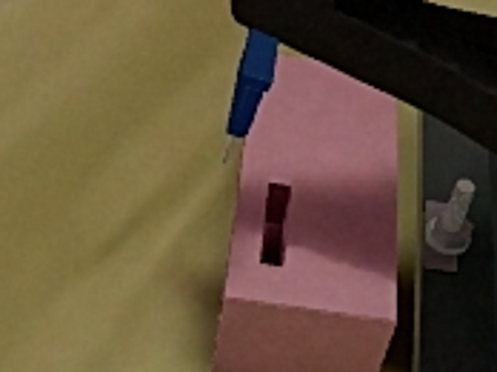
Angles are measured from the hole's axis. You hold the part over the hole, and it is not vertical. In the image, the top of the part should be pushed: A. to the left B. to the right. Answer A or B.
A
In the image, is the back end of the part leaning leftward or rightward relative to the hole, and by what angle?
Rightward, 9.9°
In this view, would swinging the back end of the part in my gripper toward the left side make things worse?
No
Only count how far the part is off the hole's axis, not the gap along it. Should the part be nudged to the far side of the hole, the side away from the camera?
Yes
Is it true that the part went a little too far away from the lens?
No
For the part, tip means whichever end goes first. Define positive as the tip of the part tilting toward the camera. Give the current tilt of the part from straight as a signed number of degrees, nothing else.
7.1
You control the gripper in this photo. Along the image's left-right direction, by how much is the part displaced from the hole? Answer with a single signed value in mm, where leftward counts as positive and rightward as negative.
+10 mm
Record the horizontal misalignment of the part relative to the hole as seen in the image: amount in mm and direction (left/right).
10 mm left
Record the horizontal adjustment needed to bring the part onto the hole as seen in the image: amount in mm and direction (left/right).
10 mm right
